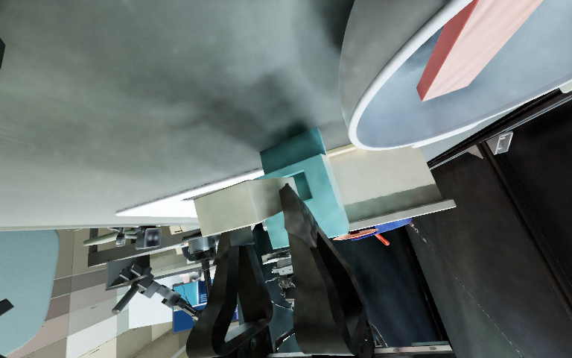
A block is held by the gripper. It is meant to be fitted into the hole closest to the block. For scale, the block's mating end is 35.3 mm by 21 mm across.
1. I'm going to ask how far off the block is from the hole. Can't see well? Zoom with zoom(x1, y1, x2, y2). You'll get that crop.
zoom(180, 130, 320, 270)
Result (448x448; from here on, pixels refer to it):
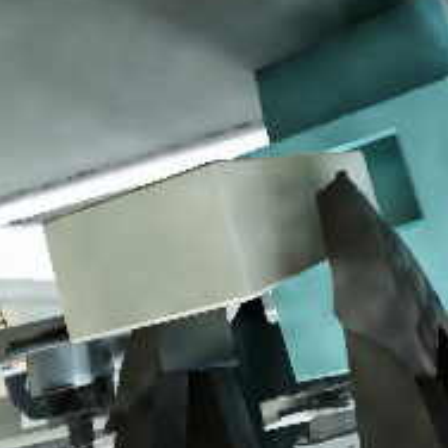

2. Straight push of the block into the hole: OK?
Not yet. Move the block 4.5 mm nearer to the camera. Then guide it straight in.

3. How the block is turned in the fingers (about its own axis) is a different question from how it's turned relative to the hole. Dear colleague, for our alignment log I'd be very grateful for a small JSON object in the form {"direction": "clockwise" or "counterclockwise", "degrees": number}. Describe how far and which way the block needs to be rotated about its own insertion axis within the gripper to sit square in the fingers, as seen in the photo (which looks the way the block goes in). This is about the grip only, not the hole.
{"direction": "counterclockwise", "degrees": 6}

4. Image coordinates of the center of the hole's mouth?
[341, 197]

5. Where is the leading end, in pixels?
[314, 207]

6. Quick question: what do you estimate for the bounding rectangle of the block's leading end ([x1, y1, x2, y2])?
[248, 149, 386, 261]

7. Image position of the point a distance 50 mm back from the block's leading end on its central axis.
[207, 237]

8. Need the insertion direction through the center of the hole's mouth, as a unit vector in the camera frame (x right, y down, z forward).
[0.37, -0.05, 0.93]

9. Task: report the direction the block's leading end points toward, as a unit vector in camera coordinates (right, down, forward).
[0.36, -0.03, 0.93]

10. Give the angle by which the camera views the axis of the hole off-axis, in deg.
22°

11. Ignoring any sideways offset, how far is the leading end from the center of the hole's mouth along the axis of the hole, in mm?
8.6 mm

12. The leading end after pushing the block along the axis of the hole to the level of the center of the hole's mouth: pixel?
[327, 203]

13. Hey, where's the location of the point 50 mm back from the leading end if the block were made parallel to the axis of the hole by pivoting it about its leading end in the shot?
[204, 241]

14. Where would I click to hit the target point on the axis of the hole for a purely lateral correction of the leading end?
[328, 201]

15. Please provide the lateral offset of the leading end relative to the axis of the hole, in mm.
4.5 mm
